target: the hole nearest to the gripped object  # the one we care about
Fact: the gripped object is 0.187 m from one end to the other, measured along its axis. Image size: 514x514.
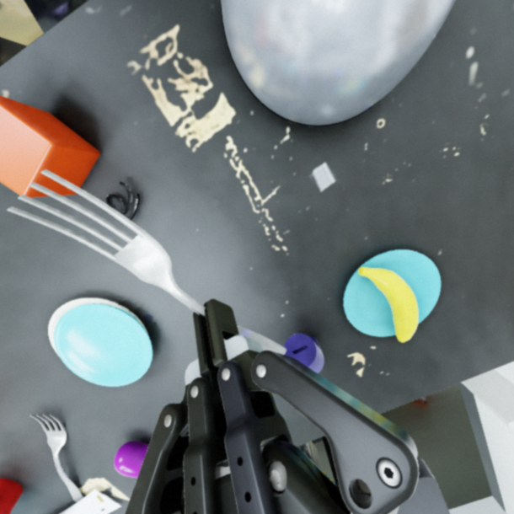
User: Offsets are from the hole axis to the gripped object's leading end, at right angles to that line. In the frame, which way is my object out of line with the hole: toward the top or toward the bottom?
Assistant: bottom

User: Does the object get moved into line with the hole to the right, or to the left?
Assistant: right

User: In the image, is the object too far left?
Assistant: Yes

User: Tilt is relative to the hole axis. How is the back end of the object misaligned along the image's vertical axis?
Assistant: Tilted up

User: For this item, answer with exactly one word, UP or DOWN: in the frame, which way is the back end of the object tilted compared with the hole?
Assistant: UP

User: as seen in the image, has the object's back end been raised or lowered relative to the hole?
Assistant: it's been raised.

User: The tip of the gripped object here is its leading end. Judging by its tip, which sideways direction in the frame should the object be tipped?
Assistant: Left
